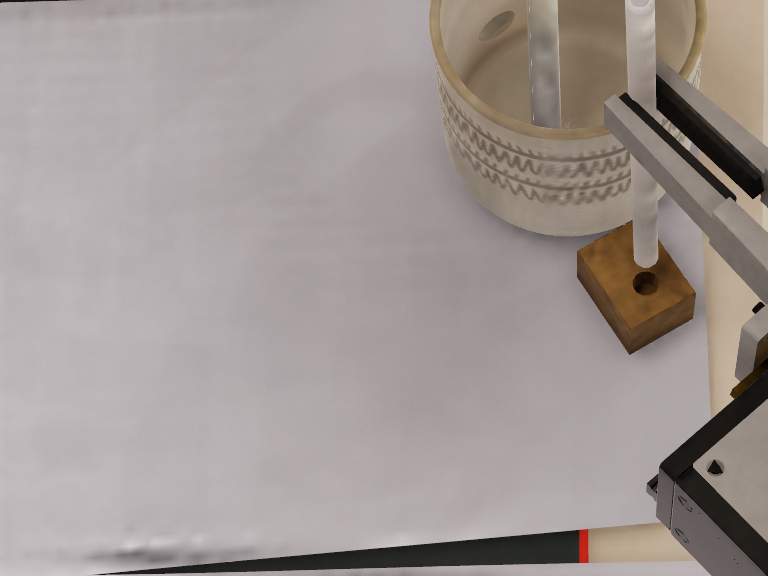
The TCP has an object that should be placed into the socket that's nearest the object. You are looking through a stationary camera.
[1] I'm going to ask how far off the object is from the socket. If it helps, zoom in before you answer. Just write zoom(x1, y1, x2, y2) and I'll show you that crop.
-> zoom(590, 230, 700, 340)
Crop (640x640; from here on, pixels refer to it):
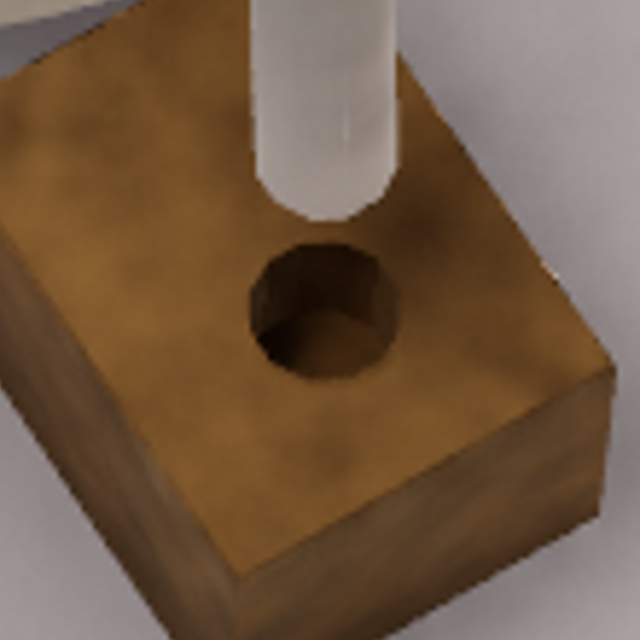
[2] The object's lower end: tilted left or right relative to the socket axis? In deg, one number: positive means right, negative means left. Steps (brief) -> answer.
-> Lower end at [326, 166]
10 mm back along its center line: [324, 85]
If it were straight, that would be at [331, 93]
The difference has a component of 7.2 px left
At about 18.45 px/mm, that's 7.2 / 18.45 = 0.4 mm
Its top leans asin(0.4 / 10) = 2° that way, so its lower end points right
Answer: 2
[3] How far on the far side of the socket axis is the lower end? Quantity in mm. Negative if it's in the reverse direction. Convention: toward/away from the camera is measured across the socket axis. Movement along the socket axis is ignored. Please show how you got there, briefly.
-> Lower end at [326, 166], socket at [324, 311]
Gap along the axis ≈ 14.2 mm
Pushed straight in, it lands at [319, 266]
Its miss has a component of 44.1 px away from the camera
Scale that way ≈ 16.41 px/mm
Offset = 44.1 / 16.41 = 2.7 mm
Answer: 2.7
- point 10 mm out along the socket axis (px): [329, 241]
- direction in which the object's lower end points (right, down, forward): [0.11, 0.43, 0.90]
